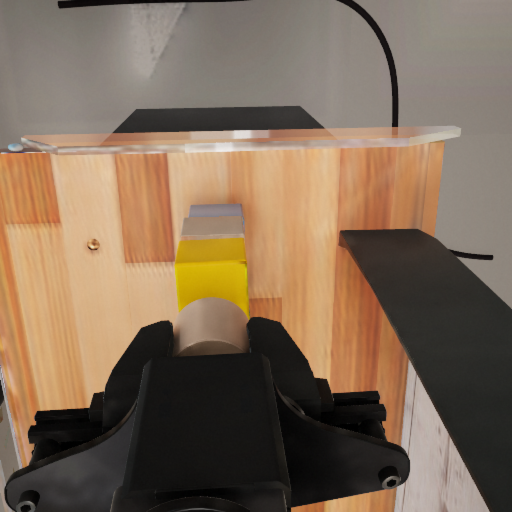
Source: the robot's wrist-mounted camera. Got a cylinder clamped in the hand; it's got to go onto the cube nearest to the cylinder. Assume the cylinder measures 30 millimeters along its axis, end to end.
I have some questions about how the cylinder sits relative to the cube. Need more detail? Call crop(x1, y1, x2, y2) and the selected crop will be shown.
crop(130, 240, 300, 410)
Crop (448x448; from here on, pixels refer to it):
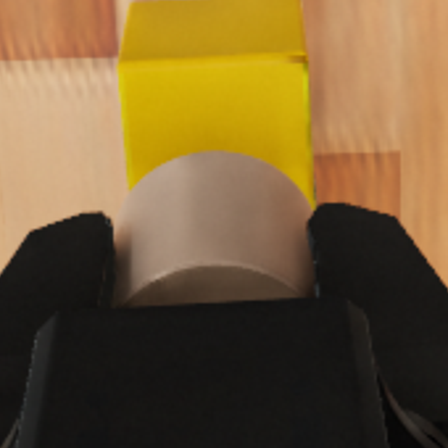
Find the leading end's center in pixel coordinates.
[215, 240]
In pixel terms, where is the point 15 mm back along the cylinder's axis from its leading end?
[215, 298]
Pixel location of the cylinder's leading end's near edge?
[216, 148]
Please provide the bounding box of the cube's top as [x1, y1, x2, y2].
[114, 54, 316, 229]
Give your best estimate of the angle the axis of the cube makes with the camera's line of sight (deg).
25.6°
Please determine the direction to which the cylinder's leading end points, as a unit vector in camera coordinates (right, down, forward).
[-0.07, -0.38, 0.92]
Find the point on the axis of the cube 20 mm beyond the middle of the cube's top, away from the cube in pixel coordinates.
[217, 203]
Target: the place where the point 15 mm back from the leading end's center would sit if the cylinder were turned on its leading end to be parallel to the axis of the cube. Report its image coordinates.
[215, 296]
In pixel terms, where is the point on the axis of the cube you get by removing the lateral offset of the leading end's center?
[217, 220]
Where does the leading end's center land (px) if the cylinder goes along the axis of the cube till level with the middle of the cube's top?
[216, 162]
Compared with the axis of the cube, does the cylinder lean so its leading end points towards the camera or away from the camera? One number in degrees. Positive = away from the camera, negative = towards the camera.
-0.9
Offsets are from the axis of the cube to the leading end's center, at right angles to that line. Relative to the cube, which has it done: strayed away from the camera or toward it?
away
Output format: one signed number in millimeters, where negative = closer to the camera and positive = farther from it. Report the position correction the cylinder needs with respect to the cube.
-3.2
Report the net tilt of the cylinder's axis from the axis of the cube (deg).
1.1°
